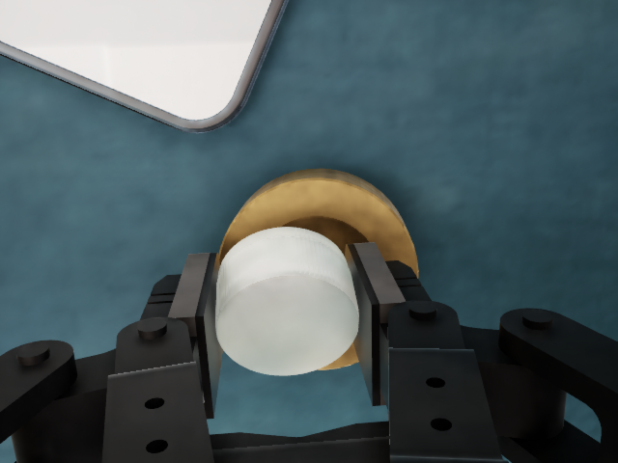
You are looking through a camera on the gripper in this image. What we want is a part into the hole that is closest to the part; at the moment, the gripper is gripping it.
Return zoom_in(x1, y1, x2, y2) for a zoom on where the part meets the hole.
zoom_in(120, 130, 450, 460)
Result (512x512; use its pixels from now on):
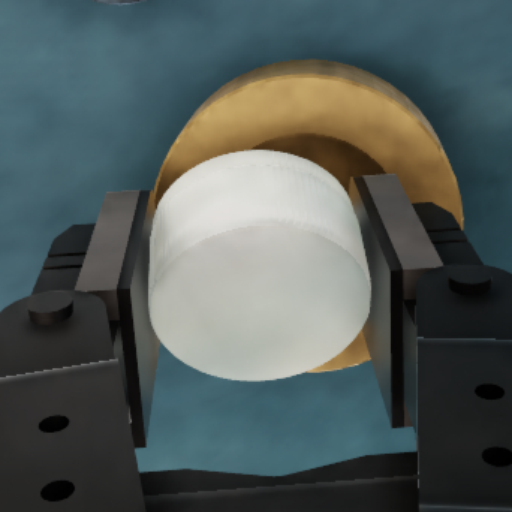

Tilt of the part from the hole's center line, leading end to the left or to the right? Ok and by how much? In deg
Left, 10 deg

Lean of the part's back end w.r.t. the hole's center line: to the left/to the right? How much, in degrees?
Right, 10 deg

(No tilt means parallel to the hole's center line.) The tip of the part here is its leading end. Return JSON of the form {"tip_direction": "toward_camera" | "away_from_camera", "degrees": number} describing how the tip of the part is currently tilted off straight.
{"tip_direction": "toward_camera", "degrees": 22}

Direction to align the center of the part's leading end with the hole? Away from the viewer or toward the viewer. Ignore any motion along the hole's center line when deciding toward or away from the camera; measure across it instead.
Away

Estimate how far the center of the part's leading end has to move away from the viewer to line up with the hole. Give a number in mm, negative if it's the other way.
+3.0

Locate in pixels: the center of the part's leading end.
(254, 229)

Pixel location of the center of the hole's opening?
(305, 229)

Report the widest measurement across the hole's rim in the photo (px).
198 px

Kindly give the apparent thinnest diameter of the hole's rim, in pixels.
187 px

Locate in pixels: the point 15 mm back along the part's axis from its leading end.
(260, 301)

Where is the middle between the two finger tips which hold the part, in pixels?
(256, 257)

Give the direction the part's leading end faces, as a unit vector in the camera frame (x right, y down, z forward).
[-0.09, -0.61, 0.79]

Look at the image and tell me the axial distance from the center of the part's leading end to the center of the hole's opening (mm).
13.1 mm

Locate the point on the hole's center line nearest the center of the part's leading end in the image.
(303, 257)

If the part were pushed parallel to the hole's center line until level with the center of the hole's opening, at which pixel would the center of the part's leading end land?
(260, 204)
